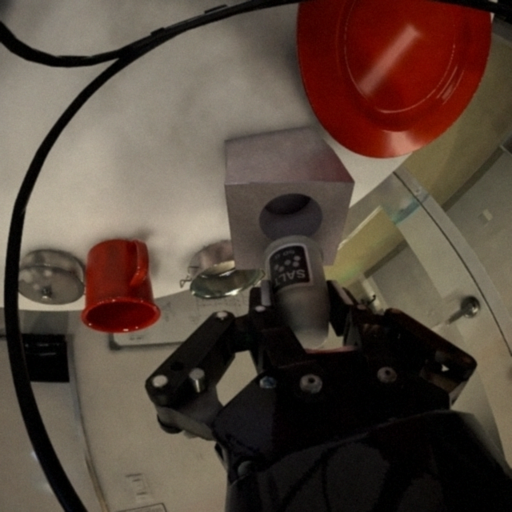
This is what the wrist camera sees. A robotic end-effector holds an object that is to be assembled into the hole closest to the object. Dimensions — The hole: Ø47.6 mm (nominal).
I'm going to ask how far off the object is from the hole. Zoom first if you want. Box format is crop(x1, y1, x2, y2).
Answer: crop(170, 130, 420, 380)
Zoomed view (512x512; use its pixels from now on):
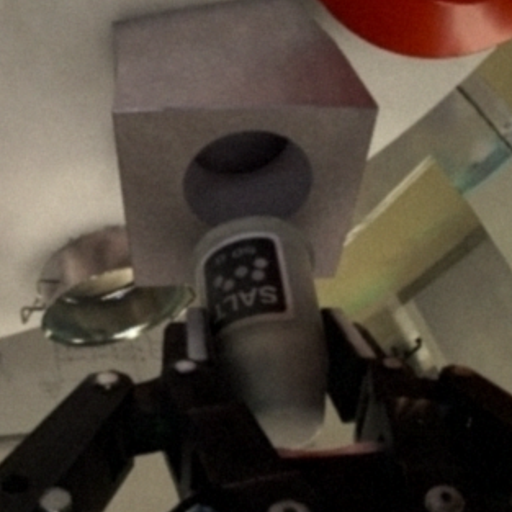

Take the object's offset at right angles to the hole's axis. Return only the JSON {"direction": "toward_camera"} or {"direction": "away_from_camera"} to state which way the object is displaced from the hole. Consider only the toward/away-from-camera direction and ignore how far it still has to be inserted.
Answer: {"direction": "away_from_camera"}

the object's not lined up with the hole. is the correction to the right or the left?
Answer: to the right

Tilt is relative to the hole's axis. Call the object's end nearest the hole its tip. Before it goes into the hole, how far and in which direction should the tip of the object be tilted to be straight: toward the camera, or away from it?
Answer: 5° toward the camera

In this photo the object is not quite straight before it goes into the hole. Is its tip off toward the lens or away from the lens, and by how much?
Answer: Away from the lens, 5°
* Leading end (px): (251, 263)
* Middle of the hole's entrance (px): (248, 185)
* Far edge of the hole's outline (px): (256, 231)
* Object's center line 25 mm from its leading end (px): (259, 313)
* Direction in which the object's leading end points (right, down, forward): [-0.01, -0.67, 0.74]

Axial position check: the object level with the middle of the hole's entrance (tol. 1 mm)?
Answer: No
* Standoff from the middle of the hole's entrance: 16.9 mm
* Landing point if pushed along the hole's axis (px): (246, 231)
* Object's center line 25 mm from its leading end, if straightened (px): (260, 317)
